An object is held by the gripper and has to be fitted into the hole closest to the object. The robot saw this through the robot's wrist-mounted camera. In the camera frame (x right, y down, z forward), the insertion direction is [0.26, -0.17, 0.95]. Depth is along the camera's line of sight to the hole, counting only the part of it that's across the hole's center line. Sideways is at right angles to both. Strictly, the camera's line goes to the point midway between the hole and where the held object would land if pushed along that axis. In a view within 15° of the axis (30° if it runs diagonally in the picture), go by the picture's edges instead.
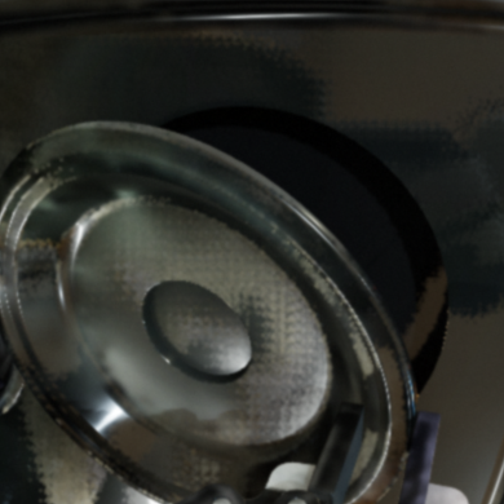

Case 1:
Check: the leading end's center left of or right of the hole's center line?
Left
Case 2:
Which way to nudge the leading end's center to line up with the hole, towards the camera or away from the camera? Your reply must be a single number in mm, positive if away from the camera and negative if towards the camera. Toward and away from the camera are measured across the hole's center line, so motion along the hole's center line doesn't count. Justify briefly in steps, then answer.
Leading end at x=199, y=328, hole at x=246, y=306
Gap along the axis ≈ 17.5 mm
Pushed straight in, it lands at x=215, y=310
Its miss has a component of 23.4 px away from the camera
Scale that way ≈ 1.92 px/mm
Offset = 23.4 / 1.92 = 12.2 mm
=> -12.2
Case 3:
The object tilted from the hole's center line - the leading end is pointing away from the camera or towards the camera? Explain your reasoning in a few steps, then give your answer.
If it were straight, the object would be seen about 36° from end-on
It's seen about 46° from end-on
Its rear end leans 46 - 36 = 10° away from the camera, so its leading end points towards the camera
=> Towards
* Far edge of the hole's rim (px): x=156, y=409
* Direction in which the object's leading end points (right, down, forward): [0.34, -0.31, 0.89]
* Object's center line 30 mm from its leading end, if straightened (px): x=167, y=363
